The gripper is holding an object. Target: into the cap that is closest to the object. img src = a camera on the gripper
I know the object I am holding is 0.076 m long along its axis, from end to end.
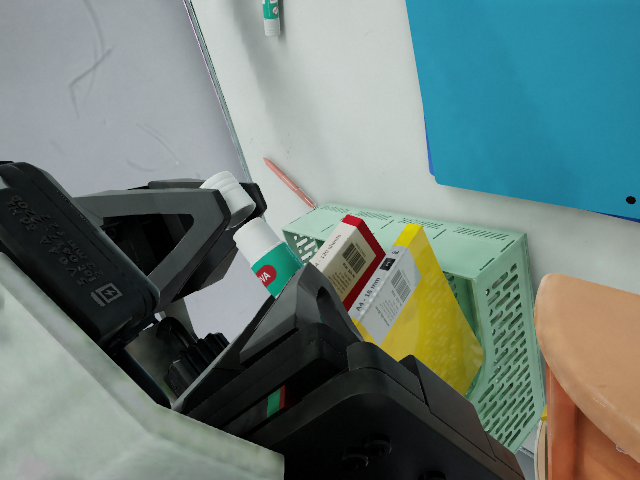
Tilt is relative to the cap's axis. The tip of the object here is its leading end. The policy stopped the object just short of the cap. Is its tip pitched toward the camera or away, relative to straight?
Its tip is pitched toward the camera.
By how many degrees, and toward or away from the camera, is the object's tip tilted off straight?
4 degrees, toward the camera.
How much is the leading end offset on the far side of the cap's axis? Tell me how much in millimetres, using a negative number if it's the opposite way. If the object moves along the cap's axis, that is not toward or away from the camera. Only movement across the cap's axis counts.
-4.8
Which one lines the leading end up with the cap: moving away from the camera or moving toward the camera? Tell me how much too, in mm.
away, 4.8 mm
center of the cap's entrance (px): [238, 217]
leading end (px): [246, 227]
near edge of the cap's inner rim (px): [235, 212]
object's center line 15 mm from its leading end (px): [266, 253]
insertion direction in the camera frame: [-0.63, -0.77, 0.13]
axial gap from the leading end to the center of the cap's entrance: 7.3 mm
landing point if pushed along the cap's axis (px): [236, 214]
